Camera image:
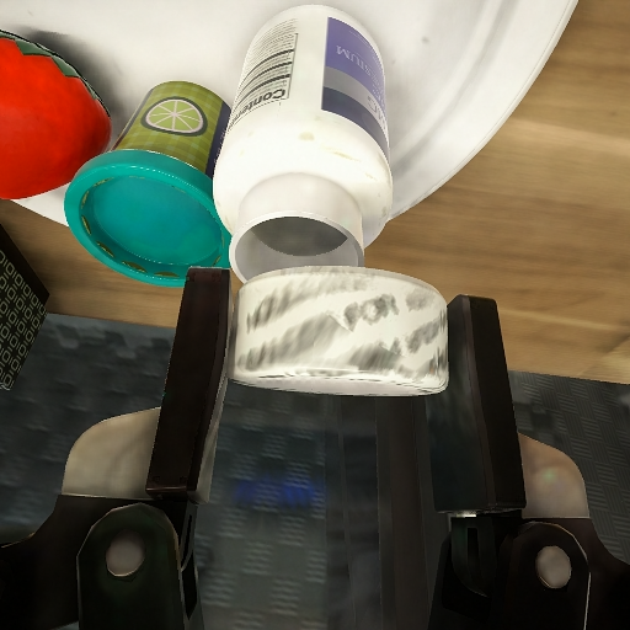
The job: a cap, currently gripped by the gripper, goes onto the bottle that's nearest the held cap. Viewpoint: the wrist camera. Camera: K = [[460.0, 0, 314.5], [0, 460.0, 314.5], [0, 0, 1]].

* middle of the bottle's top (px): [296, 263]
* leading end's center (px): [340, 297]
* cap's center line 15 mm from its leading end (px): [336, 376]
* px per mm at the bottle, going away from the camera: 2.9
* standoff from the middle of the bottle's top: 17 mm
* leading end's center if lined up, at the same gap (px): [290, 325]
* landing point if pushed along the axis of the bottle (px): [341, 233]

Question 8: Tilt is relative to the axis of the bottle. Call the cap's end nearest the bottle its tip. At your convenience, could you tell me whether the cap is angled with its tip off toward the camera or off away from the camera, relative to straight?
Toward

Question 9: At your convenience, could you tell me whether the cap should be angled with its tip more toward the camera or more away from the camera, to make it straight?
Away

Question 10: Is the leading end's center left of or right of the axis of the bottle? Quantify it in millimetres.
right, 10 mm

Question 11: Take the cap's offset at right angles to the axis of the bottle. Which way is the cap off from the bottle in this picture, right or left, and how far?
Right, 10 mm

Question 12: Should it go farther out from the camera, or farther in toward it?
Farther out from the camera, 10 mm.

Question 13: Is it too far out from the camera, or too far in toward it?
Too far in toward the camera, 10 mm.
